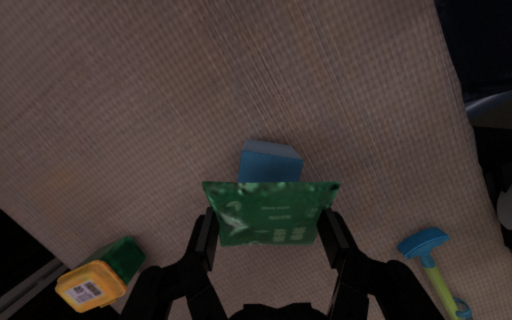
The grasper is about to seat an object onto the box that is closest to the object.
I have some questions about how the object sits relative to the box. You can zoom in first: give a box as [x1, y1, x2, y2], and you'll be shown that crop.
[120, 80, 360, 320]
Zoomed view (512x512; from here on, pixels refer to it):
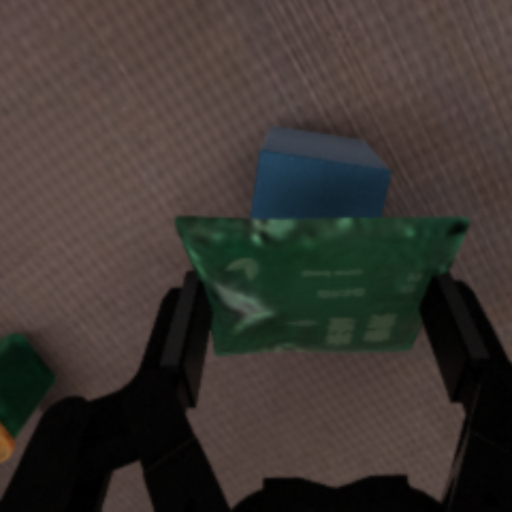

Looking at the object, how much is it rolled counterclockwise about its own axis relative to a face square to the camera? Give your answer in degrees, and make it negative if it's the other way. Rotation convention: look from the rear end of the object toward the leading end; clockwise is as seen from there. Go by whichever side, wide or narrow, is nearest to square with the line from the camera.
-5.5

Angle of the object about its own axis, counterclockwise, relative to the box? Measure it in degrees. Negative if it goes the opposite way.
8.5

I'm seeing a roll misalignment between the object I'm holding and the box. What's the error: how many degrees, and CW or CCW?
8.5° CCW

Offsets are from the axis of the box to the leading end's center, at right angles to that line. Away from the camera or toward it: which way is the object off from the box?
toward

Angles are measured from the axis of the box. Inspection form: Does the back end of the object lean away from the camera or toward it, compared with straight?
The back end leans 28.2° away from the camera.

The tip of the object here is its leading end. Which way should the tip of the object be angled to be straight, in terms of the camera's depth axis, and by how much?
Away from the camera, 28.2°

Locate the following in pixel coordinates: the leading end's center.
(318, 293)

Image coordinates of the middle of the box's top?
(312, 232)

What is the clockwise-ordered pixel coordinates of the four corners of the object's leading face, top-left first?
(182, 213), (469, 210), (402, 343), (220, 346)

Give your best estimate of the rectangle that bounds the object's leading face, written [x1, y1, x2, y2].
[182, 210, 469, 346]

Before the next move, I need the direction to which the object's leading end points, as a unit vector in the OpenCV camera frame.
[-0.02, -0.69, 0.72]

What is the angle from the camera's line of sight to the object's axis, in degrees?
61.5°

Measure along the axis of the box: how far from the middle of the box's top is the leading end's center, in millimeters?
Unclear at this size: about 51 to 73 mm. A closer look would help.

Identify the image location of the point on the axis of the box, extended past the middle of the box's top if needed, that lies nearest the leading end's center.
(320, 302)

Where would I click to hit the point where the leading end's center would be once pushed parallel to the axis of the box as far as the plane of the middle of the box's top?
(311, 225)
